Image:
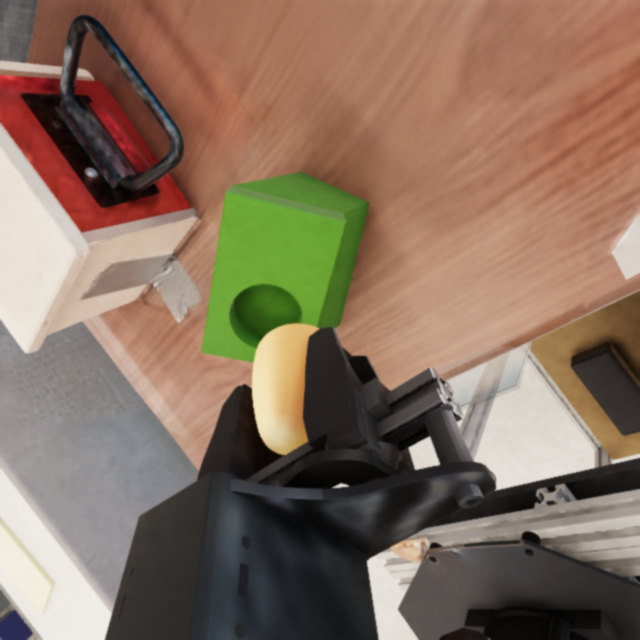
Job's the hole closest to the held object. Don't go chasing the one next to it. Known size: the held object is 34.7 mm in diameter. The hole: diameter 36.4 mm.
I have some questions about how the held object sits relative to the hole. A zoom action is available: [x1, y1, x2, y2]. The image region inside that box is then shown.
[110, 230, 400, 520]
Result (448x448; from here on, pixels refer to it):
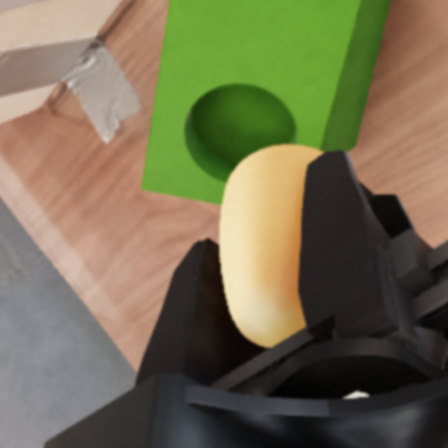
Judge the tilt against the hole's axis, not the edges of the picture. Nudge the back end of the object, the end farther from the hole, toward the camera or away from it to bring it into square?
Toward the camera
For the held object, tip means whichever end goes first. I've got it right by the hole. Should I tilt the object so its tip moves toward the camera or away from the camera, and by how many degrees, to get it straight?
Tip away from the camera, 4°
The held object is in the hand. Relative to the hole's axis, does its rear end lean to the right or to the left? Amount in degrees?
left, 5°
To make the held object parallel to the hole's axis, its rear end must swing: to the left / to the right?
right
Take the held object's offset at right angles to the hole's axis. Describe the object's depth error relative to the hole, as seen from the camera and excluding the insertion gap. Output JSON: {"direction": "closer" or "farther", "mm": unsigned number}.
{"direction": "closer", "mm": 7}
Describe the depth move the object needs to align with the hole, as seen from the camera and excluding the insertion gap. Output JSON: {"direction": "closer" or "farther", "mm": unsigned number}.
{"direction": "farther", "mm": 7}
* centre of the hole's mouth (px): (241, 135)
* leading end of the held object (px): (294, 202)
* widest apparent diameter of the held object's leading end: 138 px
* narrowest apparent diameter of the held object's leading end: 113 px
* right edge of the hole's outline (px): (296, 141)
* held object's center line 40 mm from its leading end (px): (273, 317)
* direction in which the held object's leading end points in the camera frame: [0.06, -0.48, 0.88]
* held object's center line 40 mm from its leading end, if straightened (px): (293, 309)
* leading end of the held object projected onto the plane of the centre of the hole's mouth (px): (294, 122)
